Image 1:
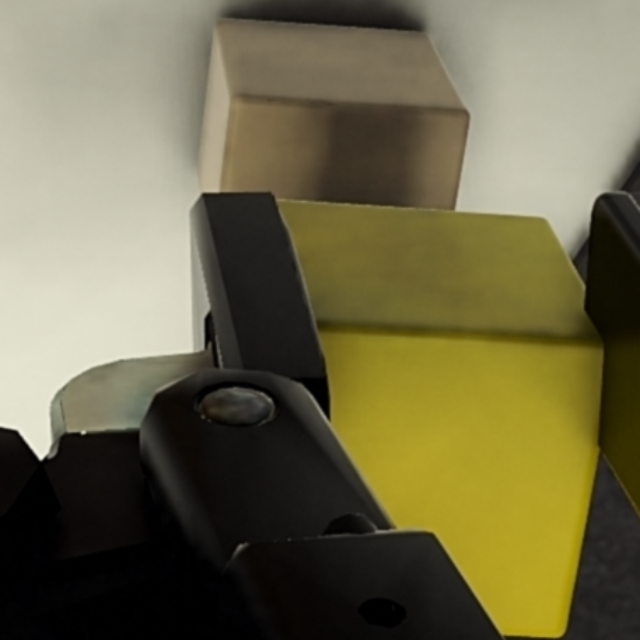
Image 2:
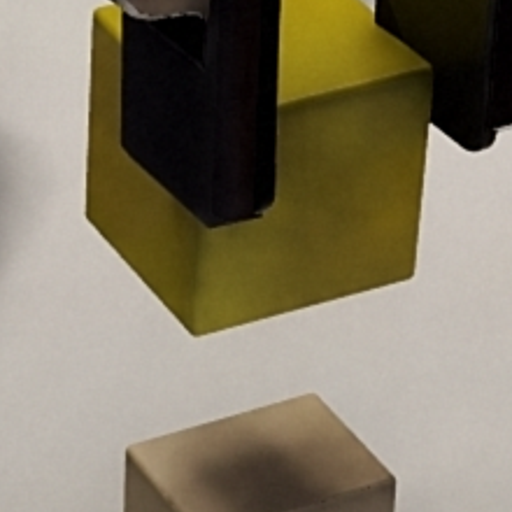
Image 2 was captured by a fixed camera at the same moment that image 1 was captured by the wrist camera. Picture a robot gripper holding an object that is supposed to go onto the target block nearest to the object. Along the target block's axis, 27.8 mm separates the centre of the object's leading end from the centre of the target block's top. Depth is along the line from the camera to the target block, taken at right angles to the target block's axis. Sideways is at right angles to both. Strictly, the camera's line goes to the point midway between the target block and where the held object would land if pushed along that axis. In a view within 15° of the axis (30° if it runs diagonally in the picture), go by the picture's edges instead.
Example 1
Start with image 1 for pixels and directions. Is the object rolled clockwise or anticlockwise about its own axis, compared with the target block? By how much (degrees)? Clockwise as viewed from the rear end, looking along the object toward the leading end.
anticlockwise, 0.2°

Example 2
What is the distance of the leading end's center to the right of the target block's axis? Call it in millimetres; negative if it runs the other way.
-2

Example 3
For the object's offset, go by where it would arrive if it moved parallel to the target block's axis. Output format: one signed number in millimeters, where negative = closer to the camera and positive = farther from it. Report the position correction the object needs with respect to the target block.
-3

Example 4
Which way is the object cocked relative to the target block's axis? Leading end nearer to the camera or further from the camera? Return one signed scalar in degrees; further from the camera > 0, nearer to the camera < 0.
1.3
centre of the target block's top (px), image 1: [339, 195]
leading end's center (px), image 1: [378, 341]
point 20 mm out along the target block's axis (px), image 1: [371, 271]
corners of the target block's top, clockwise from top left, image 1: [230, 95], [474, 112], [445, 292], [208, 277]
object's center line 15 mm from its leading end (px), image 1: [406, 412]
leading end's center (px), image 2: [248, 249]
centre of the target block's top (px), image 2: [260, 460]
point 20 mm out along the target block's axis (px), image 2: [262, 321]
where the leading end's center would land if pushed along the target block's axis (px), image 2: [246, 443]
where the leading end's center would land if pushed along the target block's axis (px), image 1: [334, 227]

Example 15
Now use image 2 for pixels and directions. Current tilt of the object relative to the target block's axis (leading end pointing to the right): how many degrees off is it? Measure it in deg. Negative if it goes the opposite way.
-1.0
